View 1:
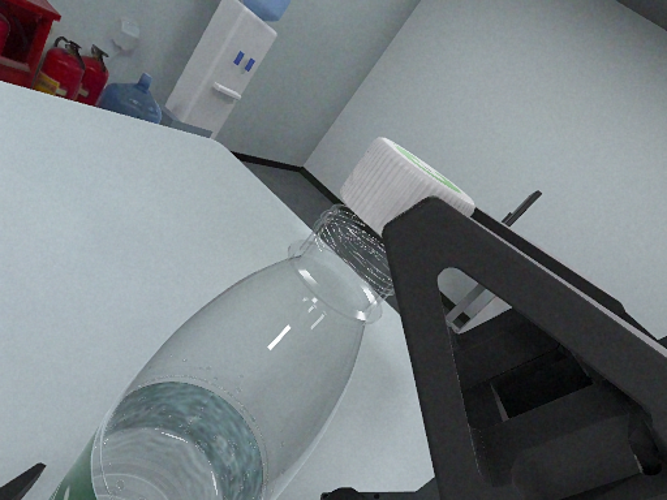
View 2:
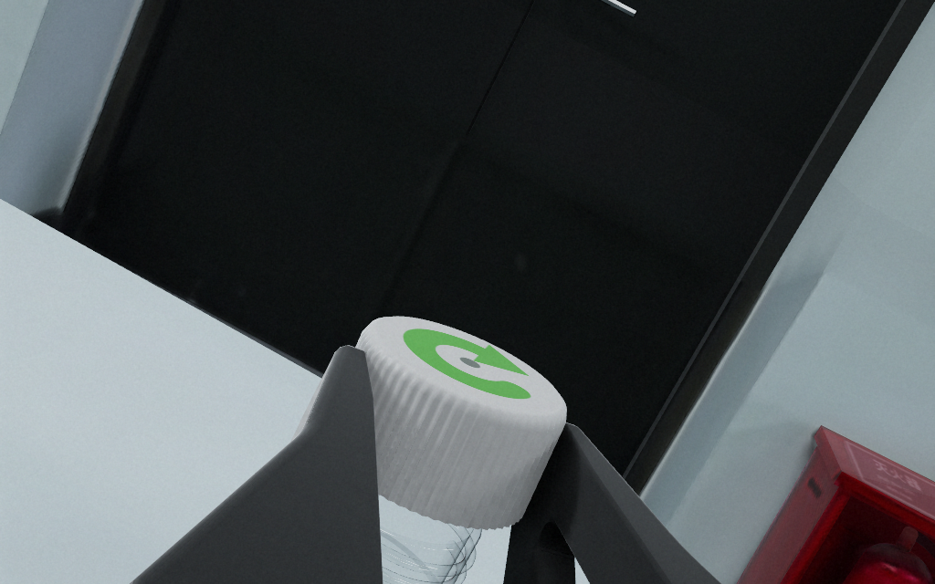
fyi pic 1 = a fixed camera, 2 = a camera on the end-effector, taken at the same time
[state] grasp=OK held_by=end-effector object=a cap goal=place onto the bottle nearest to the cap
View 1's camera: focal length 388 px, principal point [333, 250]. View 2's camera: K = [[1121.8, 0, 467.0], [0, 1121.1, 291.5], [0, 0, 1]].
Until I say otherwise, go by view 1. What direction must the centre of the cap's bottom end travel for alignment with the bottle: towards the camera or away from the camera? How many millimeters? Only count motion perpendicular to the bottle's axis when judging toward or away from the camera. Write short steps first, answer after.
View 1: lower end at [388, 221], bottle at [373, 235]
View 2: lower end at [423, 466], bottle at [398, 488]
Let g be the gap along the axis, d the offset away from view 1's camera, and s the offset to the right in view 1
s ≈ 0.7 mm
In view 1 it looks 5.4 mm out along the axis: 0.97 g + 0.22 d = 5.4
In view 2 it looks 1.6 mm across the axis (right is positive): 0.99 d + 0.15 s = 1.6
Solving: g = 5.2 mm, d = 1.5 mm
So: towards, 1.5 mm

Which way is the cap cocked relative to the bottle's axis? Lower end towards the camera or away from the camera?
away

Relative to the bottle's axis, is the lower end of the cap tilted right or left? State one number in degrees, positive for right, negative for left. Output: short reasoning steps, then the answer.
Lower end at [388, 221]
10 mm back along its center line: [411, 191]
If it were straight, that would be at [413, 192]
The difference has a component of 2.3 px left
At about 3.83 px/mm, that's 2.3 / 3.83 = 0.6 mm
Its tail end leans asin(0.6 / 10) = 3° that way, so its lower end points right
So: 3
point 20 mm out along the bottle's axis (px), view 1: [423, 176]
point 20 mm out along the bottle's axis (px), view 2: [459, 373]
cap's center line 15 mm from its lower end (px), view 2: [464, 375]
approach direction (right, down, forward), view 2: [-0.44, 0.85, 0.28]
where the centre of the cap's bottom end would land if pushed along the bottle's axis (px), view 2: [408, 495]
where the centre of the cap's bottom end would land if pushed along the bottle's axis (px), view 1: [376, 236]
